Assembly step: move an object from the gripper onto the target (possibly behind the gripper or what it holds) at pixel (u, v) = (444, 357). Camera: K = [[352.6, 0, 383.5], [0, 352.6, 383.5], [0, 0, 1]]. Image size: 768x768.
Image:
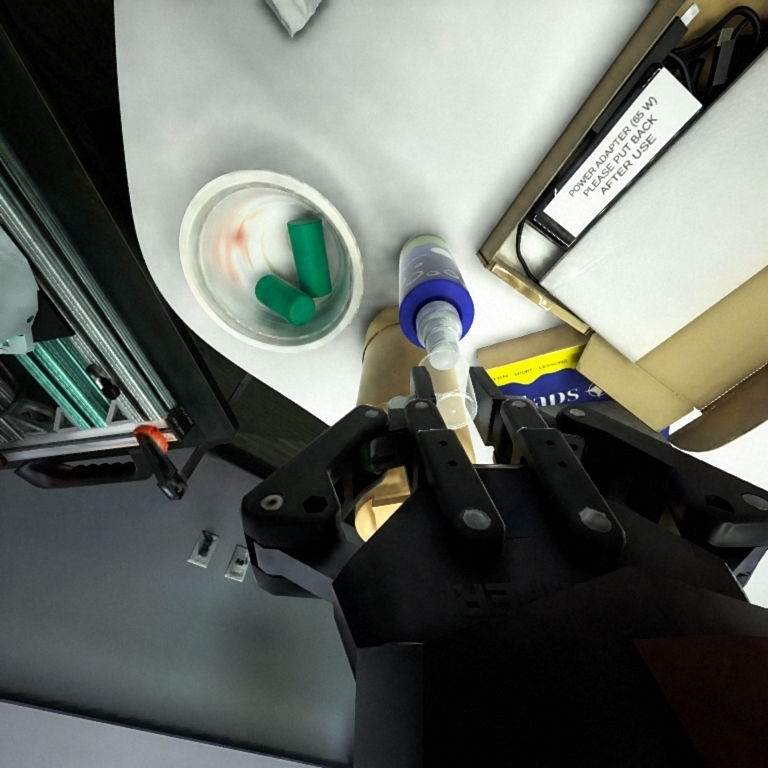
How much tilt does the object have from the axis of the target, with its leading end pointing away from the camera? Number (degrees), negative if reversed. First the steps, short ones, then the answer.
Leading end at [442, 372]
30 mm back along its center line: [452, 407]
If it were straight, that would be at [448, 409]
The difference has a component of 1.3 px nearer to the camera
At about 1.72 px/mm, that's 1.3 / 1.72 = 0.8 mm
Its rear end leans asin(0.8 / 30) = 2° that way, so its leading end points further from the camera
Answer: 2

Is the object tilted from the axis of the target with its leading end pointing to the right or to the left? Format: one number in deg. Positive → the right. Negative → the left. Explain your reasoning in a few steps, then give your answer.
Leading end at [442, 372]
30 mm back along its center line: [452, 407]
If it were straight, that would be at [448, 409]
The difference has a component of 4.1 px to the right
At about 2.27 px/mm, that's 4.1 / 2.27 = 1.8 mm
Its rear end leans asin(1.8 / 30) = 3° that way, so its leading end points to the left
Answer: -3

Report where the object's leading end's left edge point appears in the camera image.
[416, 378]

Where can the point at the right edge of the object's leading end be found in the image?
[468, 367]

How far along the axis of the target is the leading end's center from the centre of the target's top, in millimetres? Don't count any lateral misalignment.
14.0 mm

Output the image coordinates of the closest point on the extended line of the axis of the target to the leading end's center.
[447, 371]

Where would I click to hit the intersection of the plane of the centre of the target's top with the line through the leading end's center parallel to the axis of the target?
[439, 358]

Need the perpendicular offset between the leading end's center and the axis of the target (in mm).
2.7
